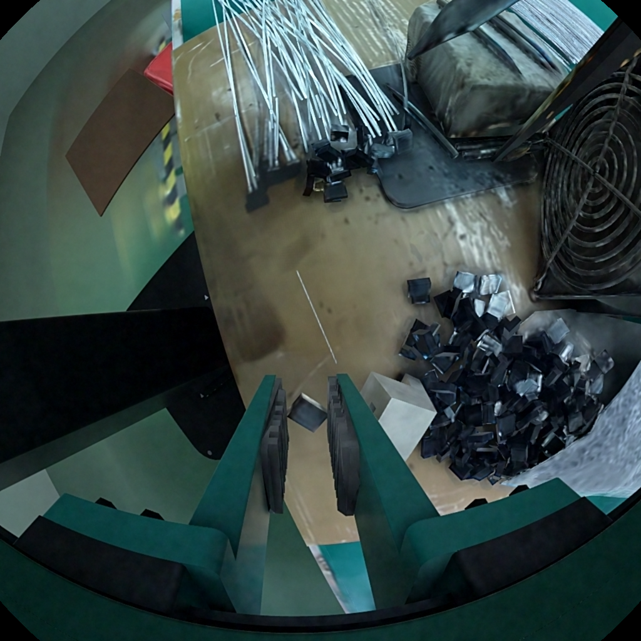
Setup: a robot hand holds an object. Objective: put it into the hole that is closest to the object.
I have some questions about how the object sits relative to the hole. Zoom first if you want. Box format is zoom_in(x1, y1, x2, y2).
zoom_in(280, 370, 420, 510)
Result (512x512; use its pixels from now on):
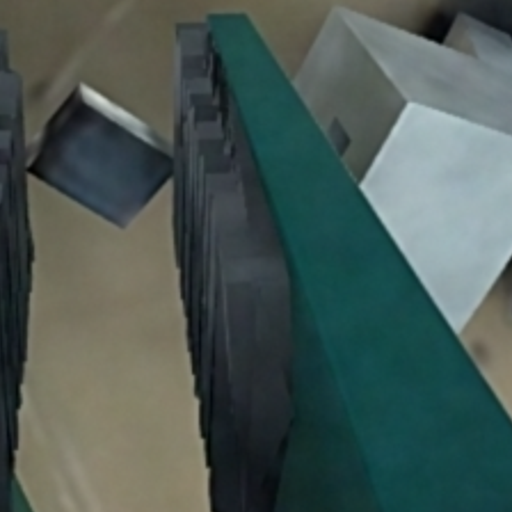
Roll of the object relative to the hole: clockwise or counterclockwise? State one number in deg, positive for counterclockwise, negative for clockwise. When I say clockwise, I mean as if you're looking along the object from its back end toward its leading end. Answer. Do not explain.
1
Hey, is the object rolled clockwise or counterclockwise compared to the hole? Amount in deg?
1° counterclockwise
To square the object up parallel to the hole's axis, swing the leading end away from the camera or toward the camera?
Toward
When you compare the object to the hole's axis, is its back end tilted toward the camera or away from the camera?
Toward
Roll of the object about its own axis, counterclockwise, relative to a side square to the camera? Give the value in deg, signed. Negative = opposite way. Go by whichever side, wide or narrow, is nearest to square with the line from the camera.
-21
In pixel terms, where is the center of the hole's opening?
[319, 168]
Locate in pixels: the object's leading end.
[149, 186]
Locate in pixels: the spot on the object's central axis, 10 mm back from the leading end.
[75, 140]
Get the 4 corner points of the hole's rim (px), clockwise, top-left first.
[335, 115], [351, 140], [303, 222], [290, 194]
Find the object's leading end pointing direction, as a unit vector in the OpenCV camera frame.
[0.78, 0.59, 0.22]
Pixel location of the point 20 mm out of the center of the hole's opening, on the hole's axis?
[163, 117]
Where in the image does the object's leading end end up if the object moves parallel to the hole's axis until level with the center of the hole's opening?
[298, 231]
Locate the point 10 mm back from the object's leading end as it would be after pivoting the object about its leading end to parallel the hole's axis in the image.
[64, 158]
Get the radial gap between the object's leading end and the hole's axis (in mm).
7.6
